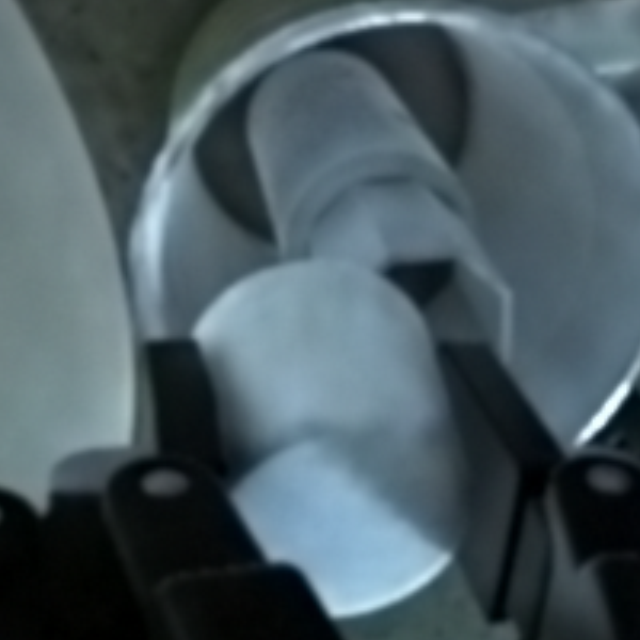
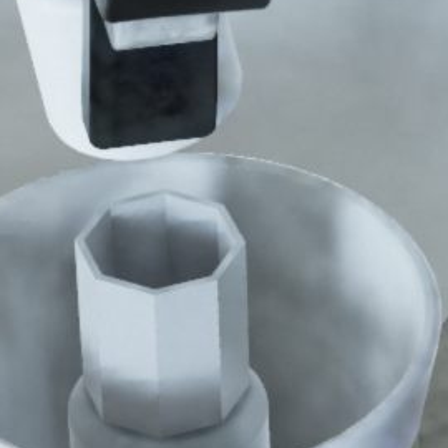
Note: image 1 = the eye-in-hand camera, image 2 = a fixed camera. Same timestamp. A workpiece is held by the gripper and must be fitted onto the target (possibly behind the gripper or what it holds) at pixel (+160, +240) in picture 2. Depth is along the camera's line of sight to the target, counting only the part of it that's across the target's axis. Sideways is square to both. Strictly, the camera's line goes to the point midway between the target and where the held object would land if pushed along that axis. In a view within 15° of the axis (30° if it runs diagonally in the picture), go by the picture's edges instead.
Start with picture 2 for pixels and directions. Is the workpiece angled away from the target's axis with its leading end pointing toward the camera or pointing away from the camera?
away
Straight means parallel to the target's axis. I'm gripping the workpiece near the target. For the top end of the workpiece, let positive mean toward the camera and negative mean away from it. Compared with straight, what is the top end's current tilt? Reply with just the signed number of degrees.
3
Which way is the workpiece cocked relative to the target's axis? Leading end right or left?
right
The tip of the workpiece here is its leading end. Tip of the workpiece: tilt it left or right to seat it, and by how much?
Left by 9°
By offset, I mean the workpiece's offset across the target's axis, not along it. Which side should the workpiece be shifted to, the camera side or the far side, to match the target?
The camera side, 21 mm.
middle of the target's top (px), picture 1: [426, 333]
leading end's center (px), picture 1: [306, 360]
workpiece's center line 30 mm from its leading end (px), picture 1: [337, 504]
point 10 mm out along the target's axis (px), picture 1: [440, 362]
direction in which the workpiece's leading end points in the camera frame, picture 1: [0.02, -0.58, 0.81]
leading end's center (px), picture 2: [146, 100]
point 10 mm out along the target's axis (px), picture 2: [158, 194]
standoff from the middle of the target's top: 15 mm
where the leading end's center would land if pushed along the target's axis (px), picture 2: [149, 167]
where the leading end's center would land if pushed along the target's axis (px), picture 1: [293, 317]
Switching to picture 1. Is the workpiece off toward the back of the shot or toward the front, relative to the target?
Toward the front
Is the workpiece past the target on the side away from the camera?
No
